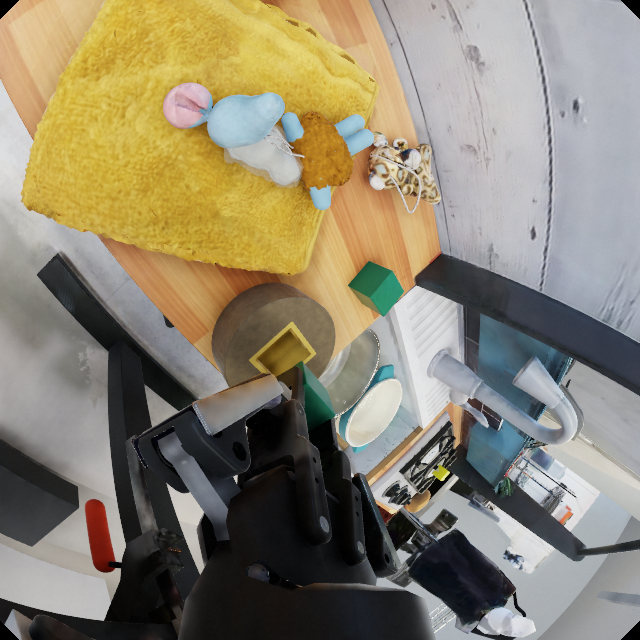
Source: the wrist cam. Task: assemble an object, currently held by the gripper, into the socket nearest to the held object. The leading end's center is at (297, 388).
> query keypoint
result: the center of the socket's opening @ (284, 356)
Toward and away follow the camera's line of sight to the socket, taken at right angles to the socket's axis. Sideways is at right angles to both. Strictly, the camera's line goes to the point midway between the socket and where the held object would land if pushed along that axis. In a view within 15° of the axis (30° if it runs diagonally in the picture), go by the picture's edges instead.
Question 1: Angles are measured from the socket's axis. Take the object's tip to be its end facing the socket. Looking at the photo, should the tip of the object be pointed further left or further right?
It should be pointed further left.
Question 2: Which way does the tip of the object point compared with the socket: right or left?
Right
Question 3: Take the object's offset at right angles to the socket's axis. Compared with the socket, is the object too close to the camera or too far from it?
Too far
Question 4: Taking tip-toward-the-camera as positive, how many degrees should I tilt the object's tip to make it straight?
23 degrees
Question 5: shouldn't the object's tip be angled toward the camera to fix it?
yes
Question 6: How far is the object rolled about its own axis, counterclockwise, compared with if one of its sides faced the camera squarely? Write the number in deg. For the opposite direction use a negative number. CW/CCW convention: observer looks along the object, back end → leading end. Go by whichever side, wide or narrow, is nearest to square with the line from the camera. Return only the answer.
30
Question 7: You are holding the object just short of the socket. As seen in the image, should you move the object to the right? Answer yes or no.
Yes
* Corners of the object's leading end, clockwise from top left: (265, 385), (301, 359), (328, 390), (292, 414)
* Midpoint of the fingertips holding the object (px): (299, 396)
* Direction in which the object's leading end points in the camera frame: [-0.14, -0.30, 0.94]
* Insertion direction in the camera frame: [-0.55, -0.41, 0.73]
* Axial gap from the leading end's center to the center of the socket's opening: 23.3 mm
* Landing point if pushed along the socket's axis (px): (280, 369)
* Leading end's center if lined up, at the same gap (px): (301, 375)
